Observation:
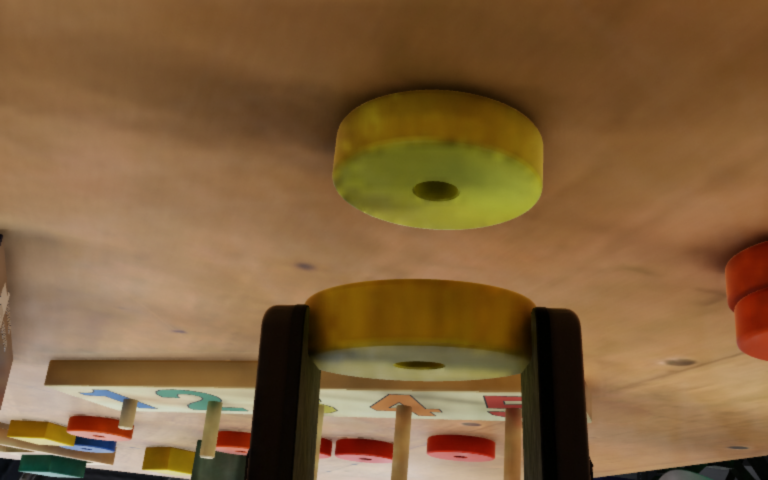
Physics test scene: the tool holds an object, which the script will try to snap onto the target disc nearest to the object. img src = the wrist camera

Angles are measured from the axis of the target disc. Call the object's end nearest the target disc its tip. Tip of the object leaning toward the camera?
Yes
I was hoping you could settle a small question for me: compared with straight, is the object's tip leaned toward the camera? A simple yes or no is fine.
Yes
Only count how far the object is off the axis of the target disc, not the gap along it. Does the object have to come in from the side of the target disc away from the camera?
No
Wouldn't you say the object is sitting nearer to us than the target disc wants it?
Yes
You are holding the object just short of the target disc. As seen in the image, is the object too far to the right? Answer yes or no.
No
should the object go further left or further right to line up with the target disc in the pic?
further right
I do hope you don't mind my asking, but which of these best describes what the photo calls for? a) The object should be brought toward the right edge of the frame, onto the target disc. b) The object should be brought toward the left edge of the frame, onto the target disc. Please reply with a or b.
a
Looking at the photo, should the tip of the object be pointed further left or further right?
It should be pointed further right.
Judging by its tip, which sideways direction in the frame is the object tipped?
Left
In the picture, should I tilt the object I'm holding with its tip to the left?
No
